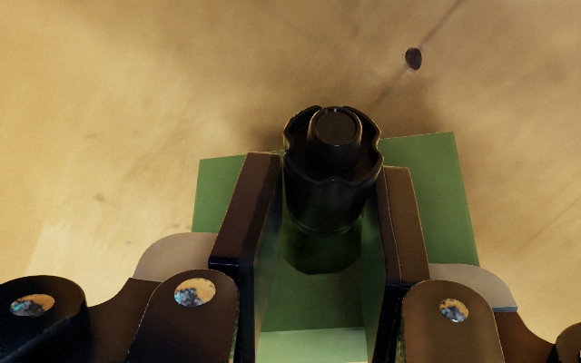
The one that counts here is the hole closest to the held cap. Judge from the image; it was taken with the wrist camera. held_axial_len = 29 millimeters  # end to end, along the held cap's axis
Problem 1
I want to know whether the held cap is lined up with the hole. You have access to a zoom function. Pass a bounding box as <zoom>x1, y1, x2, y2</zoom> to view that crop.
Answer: <zoom>220, 100, 450, 330</zoom>
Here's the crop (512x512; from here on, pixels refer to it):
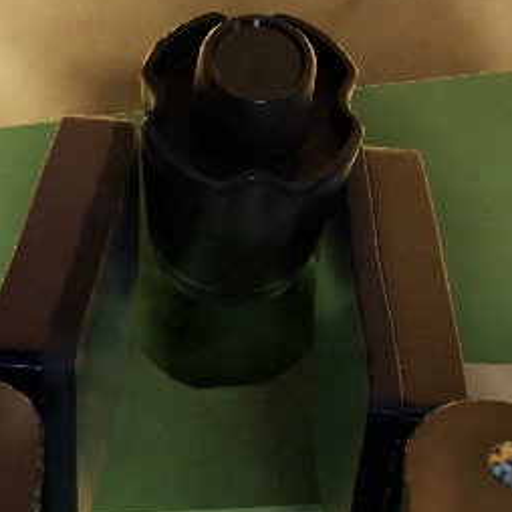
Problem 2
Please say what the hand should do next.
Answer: Tilt the held cap's rear end 12° left and 4° to the far side, pivoting on its leading end. Shift the held cap 0.0020 m left. Then push it straight in.
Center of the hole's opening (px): (227, 300)
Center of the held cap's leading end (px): (228, 236)
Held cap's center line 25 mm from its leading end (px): (253, 84)
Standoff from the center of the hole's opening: 0.0136 m
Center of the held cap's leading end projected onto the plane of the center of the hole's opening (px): (247, 299)
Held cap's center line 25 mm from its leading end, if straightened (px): (182, 81)
